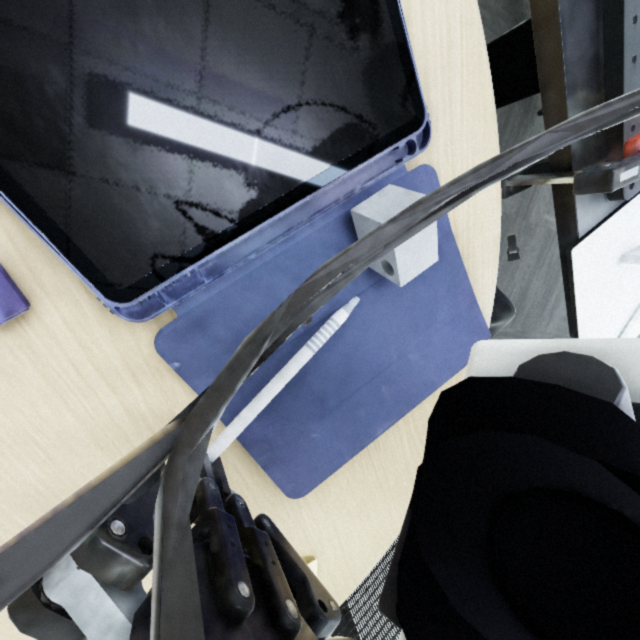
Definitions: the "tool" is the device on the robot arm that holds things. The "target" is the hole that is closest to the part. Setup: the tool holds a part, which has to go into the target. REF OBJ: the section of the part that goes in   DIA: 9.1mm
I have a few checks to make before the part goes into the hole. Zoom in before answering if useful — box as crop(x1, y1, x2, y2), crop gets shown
crop(310, 230, 410, 330)
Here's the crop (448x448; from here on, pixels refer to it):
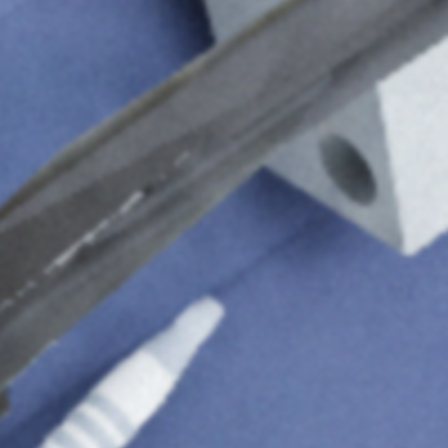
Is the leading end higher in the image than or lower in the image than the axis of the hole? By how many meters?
Lower, 0.0051 m
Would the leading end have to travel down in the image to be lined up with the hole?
No
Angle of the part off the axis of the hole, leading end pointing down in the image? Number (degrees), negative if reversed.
-11
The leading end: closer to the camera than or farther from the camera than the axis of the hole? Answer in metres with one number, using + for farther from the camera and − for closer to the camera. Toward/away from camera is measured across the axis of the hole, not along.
0.0026
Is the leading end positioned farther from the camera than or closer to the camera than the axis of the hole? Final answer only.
Farther
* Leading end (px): [216, 302]
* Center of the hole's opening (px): [347, 169]
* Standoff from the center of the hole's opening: 0.0293 m
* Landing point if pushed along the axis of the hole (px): [360, 199]
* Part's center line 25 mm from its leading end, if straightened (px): [89, 393]
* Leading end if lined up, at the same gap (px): [201, 272]
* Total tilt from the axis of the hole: 11°
